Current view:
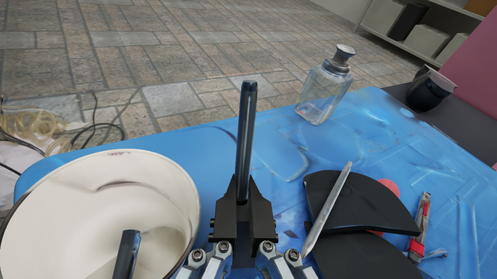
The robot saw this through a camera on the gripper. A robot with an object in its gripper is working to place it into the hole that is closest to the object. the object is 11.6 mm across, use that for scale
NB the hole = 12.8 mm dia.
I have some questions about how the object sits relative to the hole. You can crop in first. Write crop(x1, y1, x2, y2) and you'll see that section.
crop(190, 140, 290, 240)
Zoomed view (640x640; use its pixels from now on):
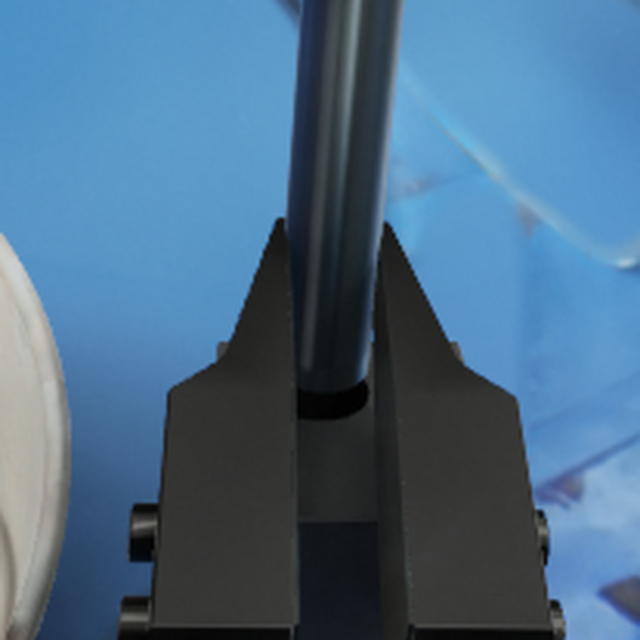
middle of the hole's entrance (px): [317, 389]
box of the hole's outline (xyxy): [265, 360, 369, 420]
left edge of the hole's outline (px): [265, 385]
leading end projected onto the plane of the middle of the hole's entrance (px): [320, 380]
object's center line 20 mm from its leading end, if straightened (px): [333, 216]
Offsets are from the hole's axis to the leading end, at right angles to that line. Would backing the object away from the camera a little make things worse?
Yes
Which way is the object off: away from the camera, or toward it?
away
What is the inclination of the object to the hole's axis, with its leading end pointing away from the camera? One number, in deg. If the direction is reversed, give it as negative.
+6
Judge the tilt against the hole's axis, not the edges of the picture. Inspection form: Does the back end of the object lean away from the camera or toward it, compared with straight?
The back end leans 6° toward the camera.
